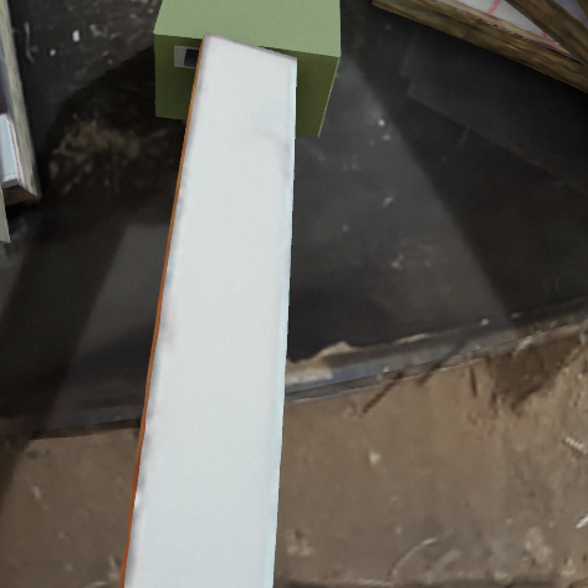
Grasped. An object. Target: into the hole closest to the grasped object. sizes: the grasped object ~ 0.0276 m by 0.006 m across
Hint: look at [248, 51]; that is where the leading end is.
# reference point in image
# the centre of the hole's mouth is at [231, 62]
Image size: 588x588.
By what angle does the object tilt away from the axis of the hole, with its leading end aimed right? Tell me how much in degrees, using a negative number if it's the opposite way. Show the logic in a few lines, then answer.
Leading end at [248, 51]
50 mm back along its center line: [234, 191]
If it were straight, that would be at [230, 190]
The difference has a component of 4.6 px right
At about 4.16 px/mm, that's 4.6 / 4.16 = 1.1 mm
Its tail end leans asin(1.1 / 50) = 1° that way, so its leading end points left
=> -1

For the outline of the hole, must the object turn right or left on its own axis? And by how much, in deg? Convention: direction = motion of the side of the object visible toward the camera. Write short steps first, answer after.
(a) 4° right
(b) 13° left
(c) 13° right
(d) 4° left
Across its leading end, its midline runs from [202, 38] to [293, 64]
Matched to the hole, that would run from [201, 46] to [295, 57]
So it's rolled about 13° right
=> b

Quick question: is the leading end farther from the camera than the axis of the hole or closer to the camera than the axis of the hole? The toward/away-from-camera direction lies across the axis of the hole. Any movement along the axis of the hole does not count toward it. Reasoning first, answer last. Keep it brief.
Leading end at [248, 51], hole at [231, 62]
Gap along the axis ≈ 0.6 mm
Pushed straight in, it lands at [248, 50]
Its miss has a component of 15.0 px closer to the camera
Scale that way ≈ 2.5 px/mm
Offset = 15.0 / 2.5 = 6.0 mm
=> Closer

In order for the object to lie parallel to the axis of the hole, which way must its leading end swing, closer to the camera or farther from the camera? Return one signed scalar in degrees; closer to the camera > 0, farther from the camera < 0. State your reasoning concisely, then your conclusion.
Leading end at [248, 51]
50 mm back along its center line: [234, 191]
If it were straight, that would be at [230, 190]
The difference has a component of 0.4 px farther from the camera
At about 2.44 px/mm, that's 0.4 / 2.44 = 0.2 mm
Its tail end leans asin(0.2 / 50) = 0° that way
=> 0

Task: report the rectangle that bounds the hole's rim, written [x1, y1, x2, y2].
[182, 48, 280, 77]

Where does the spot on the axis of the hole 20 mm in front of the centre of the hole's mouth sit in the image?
[223, 111]

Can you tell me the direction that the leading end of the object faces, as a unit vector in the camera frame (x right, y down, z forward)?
[0.08, -0.82, 0.56]

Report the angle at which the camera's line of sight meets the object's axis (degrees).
42
